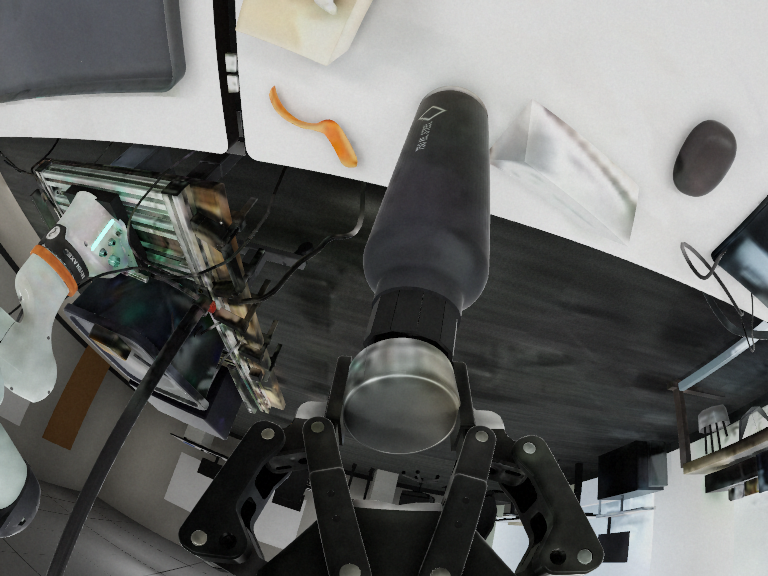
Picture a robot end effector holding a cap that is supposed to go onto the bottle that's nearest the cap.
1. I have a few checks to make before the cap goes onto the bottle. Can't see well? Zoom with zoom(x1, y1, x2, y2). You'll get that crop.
zoom(340, 290, 500, 450)
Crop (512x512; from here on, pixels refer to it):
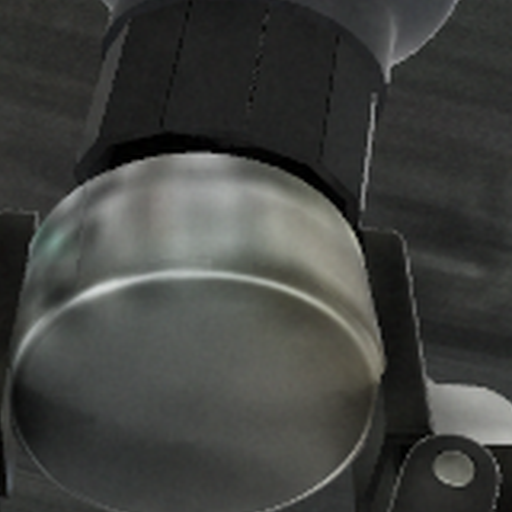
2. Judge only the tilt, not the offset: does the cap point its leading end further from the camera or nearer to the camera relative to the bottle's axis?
Further
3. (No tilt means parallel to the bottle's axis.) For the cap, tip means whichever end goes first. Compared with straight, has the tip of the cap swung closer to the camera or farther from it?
farther
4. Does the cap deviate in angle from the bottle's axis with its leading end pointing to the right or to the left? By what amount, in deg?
9.0° left
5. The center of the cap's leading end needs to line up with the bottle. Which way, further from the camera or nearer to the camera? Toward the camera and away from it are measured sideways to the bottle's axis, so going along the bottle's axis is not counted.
Nearer
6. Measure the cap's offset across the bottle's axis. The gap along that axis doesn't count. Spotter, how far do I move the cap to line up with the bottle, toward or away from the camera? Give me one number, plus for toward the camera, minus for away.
+2.2 mm
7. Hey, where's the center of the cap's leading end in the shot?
(193, 296)
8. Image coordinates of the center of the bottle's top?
(216, 206)
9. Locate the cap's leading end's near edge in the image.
(209, 151)
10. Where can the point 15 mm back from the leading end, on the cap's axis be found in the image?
(195, 366)
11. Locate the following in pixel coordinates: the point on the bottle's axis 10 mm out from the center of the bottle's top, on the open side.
(203, 266)
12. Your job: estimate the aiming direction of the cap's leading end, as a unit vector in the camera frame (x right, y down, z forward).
[0.02, -0.41, 0.91]
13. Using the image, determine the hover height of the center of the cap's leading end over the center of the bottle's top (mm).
14.0
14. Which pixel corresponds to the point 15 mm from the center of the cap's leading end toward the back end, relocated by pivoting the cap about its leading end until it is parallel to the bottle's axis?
(171, 391)
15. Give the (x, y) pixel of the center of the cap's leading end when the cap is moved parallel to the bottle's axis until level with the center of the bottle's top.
(212, 212)
